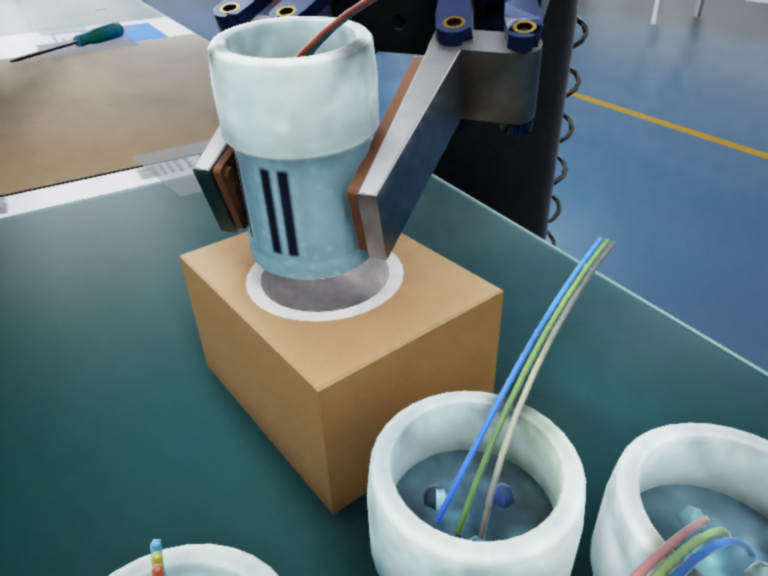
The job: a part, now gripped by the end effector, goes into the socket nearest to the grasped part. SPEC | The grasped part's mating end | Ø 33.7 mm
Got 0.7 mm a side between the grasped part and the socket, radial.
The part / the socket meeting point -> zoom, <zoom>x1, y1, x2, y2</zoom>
<zoom>70, 0, 520, 450</zoom>
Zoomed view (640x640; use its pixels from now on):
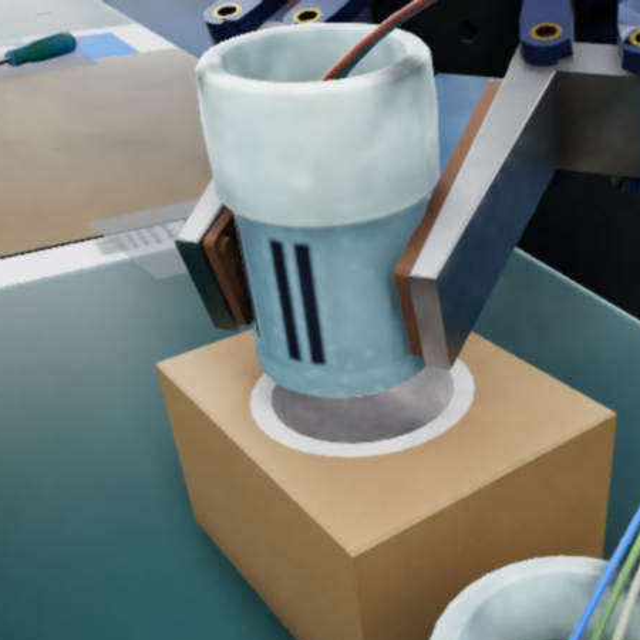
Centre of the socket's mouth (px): (363, 389)
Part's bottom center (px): (348, 344)
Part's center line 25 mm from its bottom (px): (333, 221)
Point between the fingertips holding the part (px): (318, 298)
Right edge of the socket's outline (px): (453, 380)
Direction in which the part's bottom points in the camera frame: [0.03, 0.78, 0.62]
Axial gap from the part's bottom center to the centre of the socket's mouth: 9.8 mm
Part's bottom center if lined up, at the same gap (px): (358, 345)
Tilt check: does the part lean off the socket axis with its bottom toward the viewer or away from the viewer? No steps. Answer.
Away
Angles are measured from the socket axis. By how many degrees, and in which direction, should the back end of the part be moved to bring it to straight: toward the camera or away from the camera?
4°, away from the camera
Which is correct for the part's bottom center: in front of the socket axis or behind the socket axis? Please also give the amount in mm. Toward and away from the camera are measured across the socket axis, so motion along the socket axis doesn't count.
0.5 mm behind
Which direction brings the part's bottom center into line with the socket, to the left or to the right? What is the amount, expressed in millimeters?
1.9 mm right
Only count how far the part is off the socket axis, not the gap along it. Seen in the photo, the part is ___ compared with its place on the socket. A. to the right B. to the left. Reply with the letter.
B
